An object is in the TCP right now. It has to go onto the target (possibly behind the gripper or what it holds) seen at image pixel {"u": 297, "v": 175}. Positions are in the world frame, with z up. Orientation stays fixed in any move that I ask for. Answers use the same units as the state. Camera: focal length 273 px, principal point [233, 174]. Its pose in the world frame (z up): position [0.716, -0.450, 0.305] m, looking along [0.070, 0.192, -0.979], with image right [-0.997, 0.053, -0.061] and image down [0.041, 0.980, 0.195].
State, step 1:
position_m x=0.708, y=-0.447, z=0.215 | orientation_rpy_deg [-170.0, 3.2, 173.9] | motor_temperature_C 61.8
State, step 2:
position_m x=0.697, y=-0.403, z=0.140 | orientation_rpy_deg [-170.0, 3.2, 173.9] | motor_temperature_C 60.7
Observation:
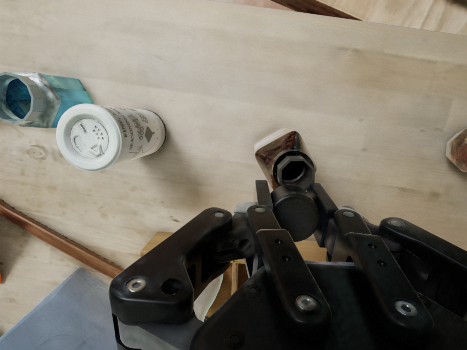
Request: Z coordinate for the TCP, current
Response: 0.140 m

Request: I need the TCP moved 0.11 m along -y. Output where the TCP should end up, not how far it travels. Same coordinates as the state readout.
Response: x=0.697, y=-0.513, z=0.140
